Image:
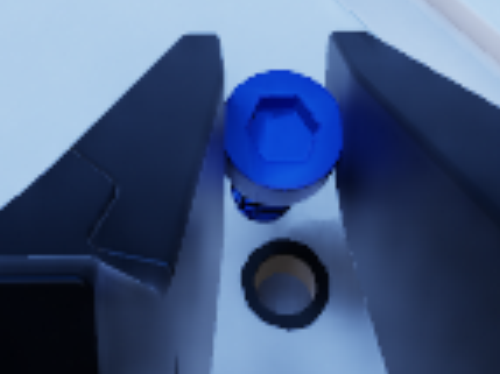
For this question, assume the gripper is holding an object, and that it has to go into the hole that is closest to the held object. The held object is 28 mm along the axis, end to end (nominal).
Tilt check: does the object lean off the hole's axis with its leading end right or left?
left
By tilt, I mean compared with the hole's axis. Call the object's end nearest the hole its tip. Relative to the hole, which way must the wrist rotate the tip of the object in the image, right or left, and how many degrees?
Right, 3 degrees
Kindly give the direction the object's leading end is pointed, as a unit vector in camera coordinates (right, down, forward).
[0.04, 0.45, 0.89]
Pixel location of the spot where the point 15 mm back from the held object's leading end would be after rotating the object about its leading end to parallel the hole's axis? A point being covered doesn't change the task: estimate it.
(264, 141)
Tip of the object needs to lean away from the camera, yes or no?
No
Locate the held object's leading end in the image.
(262, 190)
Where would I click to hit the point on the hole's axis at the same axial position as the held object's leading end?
(290, 230)
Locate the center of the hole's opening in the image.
(285, 283)
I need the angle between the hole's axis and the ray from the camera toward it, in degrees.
17
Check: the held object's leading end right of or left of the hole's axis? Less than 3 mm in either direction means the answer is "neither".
left
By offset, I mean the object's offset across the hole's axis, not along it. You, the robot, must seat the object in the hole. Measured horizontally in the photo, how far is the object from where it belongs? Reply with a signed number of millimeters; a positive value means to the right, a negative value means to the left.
-3.8 mm
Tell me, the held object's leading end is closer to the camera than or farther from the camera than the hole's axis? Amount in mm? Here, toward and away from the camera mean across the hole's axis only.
5.0 mm farther
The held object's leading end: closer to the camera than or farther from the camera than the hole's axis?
farther
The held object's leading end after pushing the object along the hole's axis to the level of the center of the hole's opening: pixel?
(261, 246)
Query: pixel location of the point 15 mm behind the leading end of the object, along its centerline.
(270, 160)
